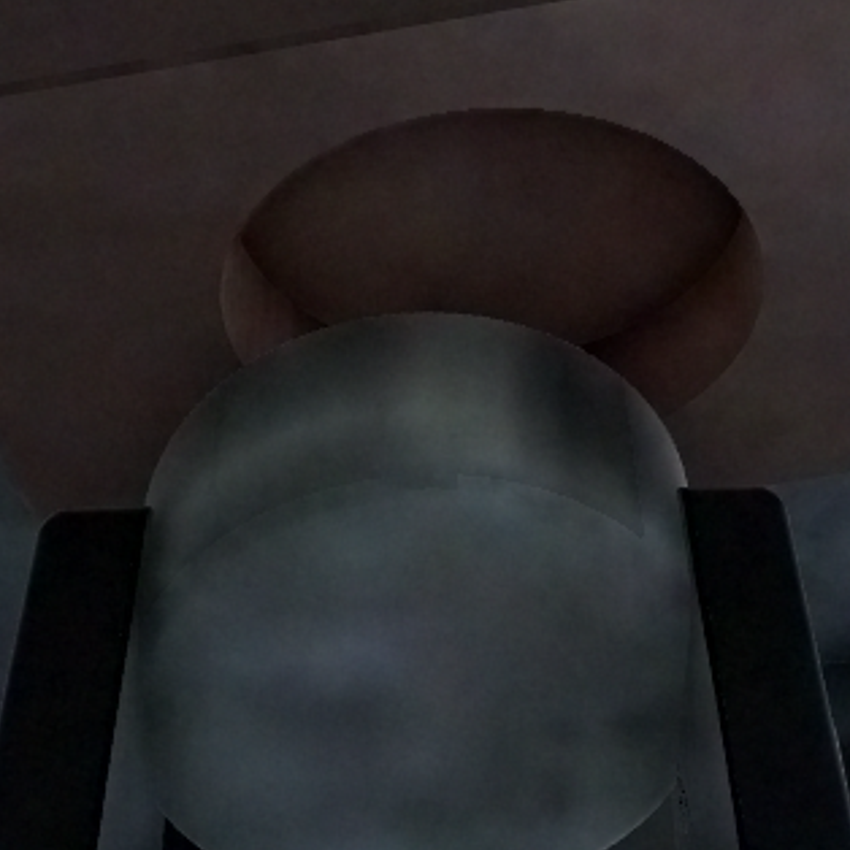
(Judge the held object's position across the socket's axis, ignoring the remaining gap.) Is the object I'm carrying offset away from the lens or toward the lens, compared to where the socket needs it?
It's offset away from the lens.
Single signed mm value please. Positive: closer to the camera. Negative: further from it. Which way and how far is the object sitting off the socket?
-9
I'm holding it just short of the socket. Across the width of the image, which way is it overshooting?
To the left.
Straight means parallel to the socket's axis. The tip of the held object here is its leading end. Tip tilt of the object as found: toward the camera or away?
As found, the tip is tilted 14° away from the camera.
